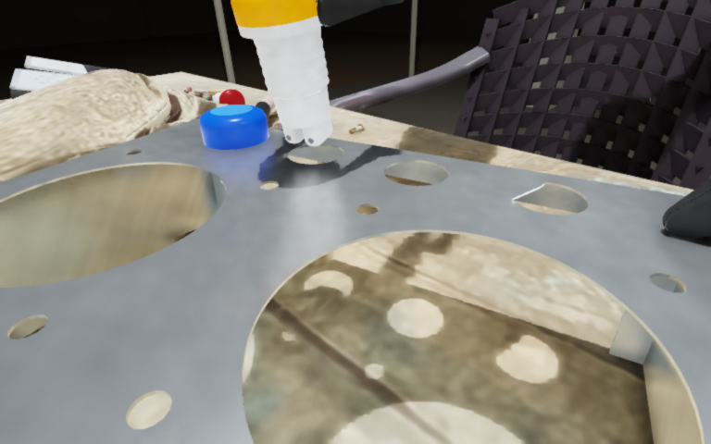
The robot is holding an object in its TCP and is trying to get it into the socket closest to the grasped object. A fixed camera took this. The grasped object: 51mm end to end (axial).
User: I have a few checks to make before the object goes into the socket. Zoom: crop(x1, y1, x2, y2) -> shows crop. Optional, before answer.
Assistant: crop(140, 0, 430, 290)
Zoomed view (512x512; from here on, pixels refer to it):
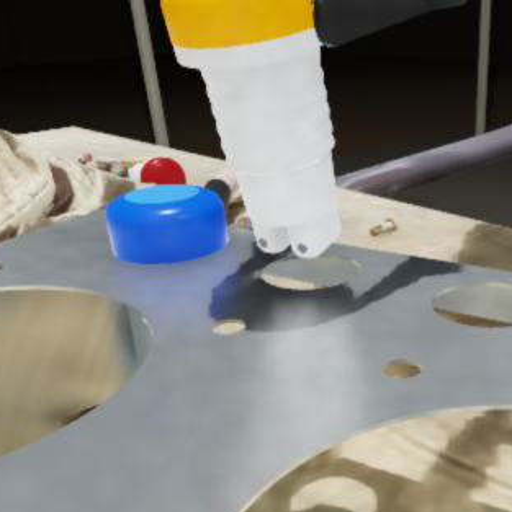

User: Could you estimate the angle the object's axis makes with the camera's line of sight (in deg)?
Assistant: 64.0

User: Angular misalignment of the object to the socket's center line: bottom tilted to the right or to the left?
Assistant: Right

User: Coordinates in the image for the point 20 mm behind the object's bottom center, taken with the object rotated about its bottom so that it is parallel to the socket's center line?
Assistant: (292, 143)

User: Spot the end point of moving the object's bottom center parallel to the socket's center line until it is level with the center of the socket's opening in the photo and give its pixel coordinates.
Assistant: (304, 281)

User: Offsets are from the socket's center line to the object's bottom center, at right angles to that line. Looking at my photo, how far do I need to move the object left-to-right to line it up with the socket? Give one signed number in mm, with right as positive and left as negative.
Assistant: +2 mm

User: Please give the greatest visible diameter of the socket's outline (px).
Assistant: 100

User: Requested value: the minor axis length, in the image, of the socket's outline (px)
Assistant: 35

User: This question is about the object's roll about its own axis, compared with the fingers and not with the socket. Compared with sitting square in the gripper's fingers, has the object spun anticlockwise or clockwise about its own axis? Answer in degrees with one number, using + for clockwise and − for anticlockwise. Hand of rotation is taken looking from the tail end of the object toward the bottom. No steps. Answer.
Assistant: +2.3

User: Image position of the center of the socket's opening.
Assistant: (311, 270)

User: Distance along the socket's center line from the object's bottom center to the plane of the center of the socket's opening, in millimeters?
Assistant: 8 mm

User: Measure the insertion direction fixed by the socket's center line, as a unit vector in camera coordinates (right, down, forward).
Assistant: [0.03, 0.86, 0.51]

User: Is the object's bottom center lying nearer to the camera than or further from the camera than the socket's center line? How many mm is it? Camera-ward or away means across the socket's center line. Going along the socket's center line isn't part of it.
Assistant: 6 mm nearer

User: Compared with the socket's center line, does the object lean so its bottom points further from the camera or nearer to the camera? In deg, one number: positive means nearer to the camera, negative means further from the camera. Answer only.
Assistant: -7.8

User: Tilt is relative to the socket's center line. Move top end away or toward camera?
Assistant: away

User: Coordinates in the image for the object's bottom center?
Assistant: (301, 246)

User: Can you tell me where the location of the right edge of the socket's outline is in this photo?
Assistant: (361, 267)
